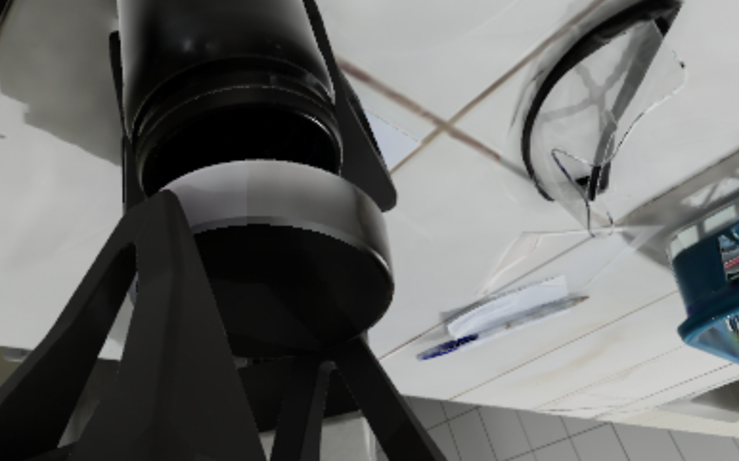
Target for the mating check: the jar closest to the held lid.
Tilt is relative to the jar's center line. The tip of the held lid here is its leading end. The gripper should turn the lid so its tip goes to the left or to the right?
So the tip goes to the left.
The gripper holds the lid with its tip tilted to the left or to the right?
The tip is tilted to the right.
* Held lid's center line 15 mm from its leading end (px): (261, 296)
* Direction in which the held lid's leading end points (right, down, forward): [-0.01, -0.82, 0.57]
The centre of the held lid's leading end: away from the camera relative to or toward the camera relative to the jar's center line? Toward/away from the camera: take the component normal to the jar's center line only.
Toward
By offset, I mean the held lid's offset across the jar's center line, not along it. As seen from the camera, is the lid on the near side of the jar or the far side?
near
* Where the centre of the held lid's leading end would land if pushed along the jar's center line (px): (246, 172)
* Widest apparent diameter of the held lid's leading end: 252 px
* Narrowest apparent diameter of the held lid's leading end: 154 px
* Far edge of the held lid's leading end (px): (273, 312)
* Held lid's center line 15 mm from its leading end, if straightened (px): (272, 297)
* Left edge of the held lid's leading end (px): (140, 256)
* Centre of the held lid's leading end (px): (262, 248)
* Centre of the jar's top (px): (244, 178)
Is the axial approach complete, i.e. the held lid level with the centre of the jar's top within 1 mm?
No
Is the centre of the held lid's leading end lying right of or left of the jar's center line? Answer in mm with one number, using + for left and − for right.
-1.0
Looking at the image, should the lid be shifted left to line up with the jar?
Yes
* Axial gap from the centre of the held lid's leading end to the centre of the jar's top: 26.1 mm
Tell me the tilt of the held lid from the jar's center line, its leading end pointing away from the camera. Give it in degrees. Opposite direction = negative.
5
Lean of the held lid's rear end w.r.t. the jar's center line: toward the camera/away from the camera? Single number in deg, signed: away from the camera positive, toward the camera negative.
-5
